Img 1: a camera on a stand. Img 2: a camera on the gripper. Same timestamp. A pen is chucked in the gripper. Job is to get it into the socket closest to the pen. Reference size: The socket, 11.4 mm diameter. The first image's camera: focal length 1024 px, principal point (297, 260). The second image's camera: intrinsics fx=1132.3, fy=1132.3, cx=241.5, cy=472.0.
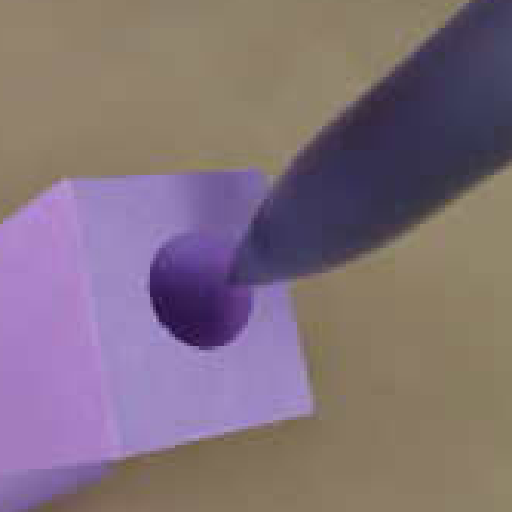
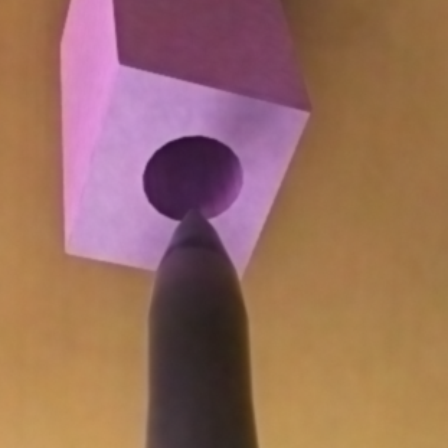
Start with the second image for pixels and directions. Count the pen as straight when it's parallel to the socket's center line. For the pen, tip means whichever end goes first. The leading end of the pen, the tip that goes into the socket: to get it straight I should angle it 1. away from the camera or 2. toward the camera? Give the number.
2

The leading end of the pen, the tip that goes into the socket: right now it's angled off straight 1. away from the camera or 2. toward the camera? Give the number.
1
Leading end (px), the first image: (233, 279)
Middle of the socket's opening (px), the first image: (202, 289)
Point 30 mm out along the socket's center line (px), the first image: (409, 210)
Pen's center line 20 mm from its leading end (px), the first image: (340, 199)
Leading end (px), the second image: (194, 213)
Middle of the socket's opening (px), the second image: (193, 180)
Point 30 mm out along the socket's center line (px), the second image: (220, 359)
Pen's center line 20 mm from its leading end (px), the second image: (197, 311)
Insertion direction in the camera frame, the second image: [-0.12, -0.74, 0.66]
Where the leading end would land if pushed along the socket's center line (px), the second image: (189, 181)
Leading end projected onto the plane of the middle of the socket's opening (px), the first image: (199, 292)
